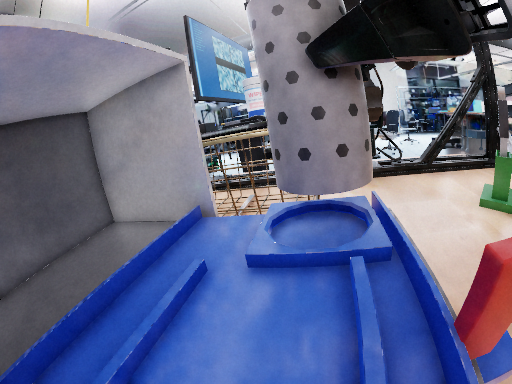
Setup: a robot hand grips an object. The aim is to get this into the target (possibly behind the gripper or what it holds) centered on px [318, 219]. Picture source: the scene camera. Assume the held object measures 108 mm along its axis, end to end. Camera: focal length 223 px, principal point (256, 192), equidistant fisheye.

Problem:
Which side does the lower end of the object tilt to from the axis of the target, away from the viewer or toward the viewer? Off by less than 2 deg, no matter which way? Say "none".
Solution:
none

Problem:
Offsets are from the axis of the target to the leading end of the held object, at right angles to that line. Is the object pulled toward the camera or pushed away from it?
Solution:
pushed

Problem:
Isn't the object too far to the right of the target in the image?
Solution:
Yes

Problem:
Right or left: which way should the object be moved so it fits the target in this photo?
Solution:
left
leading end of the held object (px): (324, 178)
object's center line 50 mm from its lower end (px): (313, 94)
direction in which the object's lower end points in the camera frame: [0.17, 0.95, 0.28]
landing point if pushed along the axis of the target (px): (327, 216)
